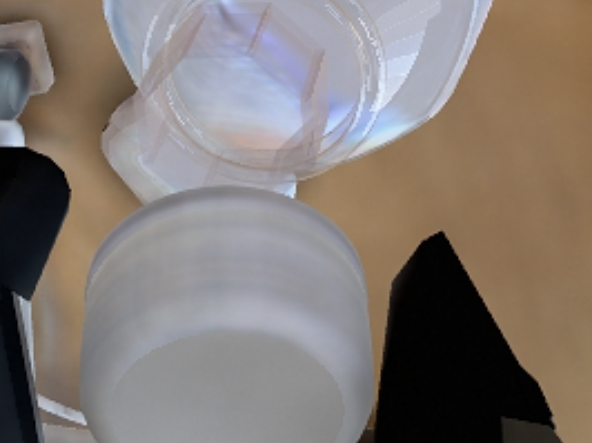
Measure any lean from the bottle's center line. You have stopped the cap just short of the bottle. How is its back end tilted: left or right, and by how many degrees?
Right, 13°
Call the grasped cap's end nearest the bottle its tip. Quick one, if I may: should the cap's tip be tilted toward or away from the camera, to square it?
Away
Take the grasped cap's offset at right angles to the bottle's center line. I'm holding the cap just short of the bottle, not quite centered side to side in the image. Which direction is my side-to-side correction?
Leftward.
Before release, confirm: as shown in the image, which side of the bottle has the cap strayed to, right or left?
Right
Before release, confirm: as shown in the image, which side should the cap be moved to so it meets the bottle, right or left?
Left
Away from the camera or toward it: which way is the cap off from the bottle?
away
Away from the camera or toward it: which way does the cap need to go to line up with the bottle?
toward
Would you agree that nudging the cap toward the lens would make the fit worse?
No
